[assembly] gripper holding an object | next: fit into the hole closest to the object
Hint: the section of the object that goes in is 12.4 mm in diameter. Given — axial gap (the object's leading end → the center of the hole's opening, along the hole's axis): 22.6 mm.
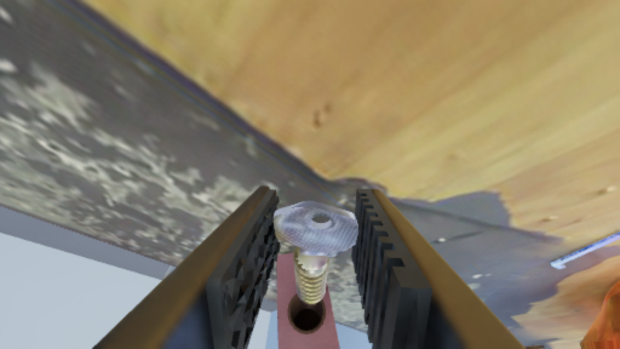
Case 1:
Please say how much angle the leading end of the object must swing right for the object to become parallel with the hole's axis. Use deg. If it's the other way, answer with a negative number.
0

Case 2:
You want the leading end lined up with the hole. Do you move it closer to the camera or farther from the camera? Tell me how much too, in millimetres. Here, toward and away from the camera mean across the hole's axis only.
closer, 1.4 mm
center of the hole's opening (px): [306, 310]
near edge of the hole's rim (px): [307, 330]
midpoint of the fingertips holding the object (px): [318, 222]
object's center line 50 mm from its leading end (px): [312, 213]
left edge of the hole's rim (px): [289, 311]
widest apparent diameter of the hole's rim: 38 px
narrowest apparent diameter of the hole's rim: 33 px
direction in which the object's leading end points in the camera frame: [0.00, 0.75, 0.66]
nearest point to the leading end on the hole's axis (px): [305, 292]
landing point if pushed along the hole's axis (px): [311, 307]
